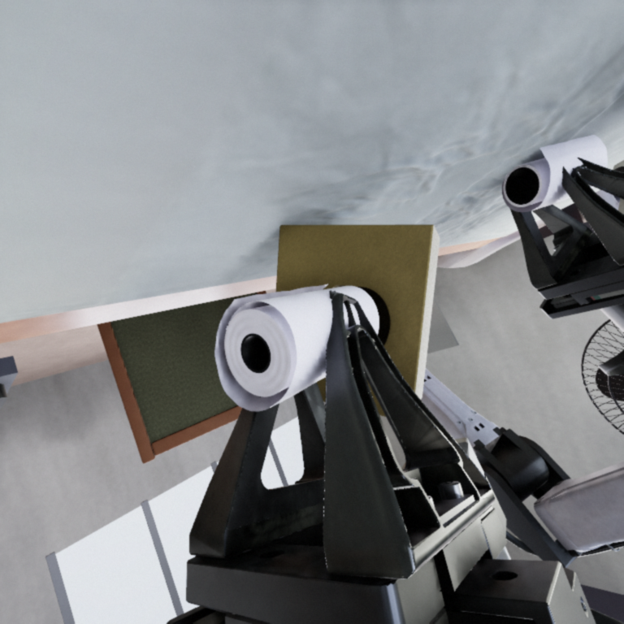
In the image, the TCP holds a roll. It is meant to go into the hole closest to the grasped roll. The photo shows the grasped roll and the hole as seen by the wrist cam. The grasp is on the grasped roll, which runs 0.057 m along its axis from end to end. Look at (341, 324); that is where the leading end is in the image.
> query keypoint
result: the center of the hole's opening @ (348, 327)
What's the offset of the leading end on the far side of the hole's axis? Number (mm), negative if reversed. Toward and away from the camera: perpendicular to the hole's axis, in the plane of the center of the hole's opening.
0.4

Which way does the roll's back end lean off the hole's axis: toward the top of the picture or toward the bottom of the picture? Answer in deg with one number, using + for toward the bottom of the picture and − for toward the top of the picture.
1

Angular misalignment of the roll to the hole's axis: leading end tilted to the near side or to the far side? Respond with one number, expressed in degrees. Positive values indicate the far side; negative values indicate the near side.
-10

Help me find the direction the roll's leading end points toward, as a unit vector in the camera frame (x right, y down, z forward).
[0.55, -0.14, 0.82]

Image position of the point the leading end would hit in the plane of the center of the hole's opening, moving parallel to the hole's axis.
(346, 323)

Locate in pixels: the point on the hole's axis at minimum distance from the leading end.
(343, 329)
